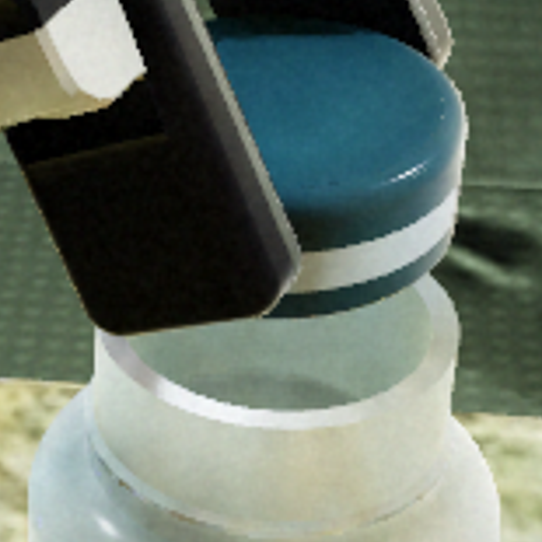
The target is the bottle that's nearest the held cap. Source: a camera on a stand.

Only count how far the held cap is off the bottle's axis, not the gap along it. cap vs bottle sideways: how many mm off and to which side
2.2 mm, left
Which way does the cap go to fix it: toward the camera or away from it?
Toward the camera, 11.3 mm.
